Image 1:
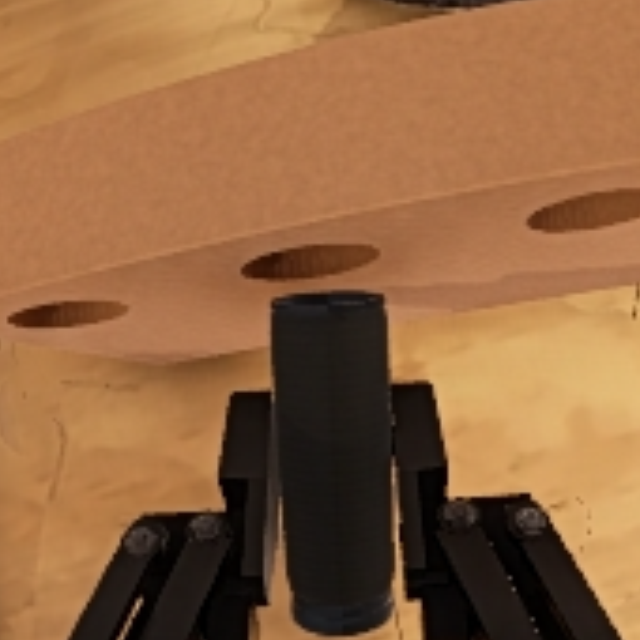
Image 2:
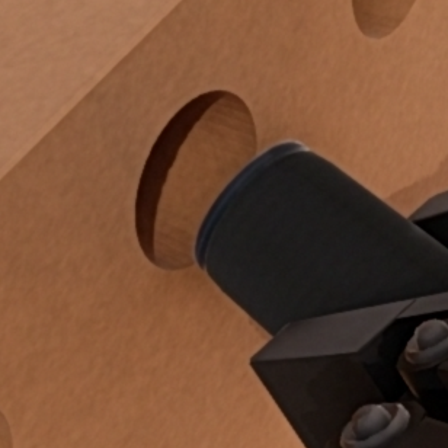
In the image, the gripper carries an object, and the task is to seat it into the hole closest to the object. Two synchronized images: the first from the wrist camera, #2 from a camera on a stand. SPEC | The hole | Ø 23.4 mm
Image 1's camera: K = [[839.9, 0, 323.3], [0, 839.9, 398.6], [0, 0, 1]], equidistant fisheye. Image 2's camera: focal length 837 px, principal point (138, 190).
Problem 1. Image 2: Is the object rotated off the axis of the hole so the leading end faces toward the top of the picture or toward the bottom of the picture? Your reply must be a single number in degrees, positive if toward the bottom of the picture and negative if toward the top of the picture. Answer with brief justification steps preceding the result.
Leading end at (249, 204)
10 mm back along its center line: (311, 256)
If it were straight, that would be at (319, 233)
The difference has a component of 24.4 px toward the bottom of the picture
At about 8.61 px/mm, that's 24.4 / 8.61 = 2.8 mm
Its tail end leans asin(2.8 / 10) = 16° that way, so its leading end points toward the top of the picture
Final answer: -16

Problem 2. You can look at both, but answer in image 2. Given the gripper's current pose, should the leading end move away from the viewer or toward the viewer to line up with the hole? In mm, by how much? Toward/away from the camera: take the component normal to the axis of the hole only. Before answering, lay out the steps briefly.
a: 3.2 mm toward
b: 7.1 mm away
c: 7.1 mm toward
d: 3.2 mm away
Image 2: leading end at (249, 204), hole at (200, 182)
Image 1: leading end at (327, 298), hole at (310, 263)
Let g be the gap along the axis, d the offset away from image 2's camera, and s the offset downward in image 2
s ≈ 0.3 mm
In image 2 it looks 6.6 mm out along the axis: 0.83 g + 0.56 d = 6.6
In image 1 it looks 2.1 mm across the axis (right is positive): 0.73 d - 0.68 s = 2.1
Solving: g = 5.8 mm, d = 3.2 mm
Final answer: a

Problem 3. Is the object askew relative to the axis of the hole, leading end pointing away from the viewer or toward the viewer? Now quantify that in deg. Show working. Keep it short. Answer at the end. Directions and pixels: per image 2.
If it were straight, the object would be seen about 60° from end-on
It's seen about 70° from end-on
Its tail end leans 70 - 60 = 10° away from the viewer, so its leading end points toward the viewer
Final answer: Toward, 10°

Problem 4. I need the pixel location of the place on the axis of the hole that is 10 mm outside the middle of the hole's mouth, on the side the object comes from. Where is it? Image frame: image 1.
(318, 321)

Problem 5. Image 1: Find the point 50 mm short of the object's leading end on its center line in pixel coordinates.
(340, 569)

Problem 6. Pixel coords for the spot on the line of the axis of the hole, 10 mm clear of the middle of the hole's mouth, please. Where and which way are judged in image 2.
(266, 208)

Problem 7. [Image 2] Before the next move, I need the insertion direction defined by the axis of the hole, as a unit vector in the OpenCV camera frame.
[-0.72, -0.32, 0.61]

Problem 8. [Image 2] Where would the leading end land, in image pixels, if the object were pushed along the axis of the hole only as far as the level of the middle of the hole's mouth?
(212, 189)

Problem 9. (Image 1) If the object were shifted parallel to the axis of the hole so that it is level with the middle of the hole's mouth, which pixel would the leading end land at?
(323, 264)

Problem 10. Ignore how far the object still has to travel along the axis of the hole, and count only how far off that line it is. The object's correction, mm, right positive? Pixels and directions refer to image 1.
-2.1 mm

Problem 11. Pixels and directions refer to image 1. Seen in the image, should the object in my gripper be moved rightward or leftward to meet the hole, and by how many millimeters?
Leftward, 2.1 mm

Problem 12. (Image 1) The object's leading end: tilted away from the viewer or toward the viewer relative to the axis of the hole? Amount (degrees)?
Toward, 18°
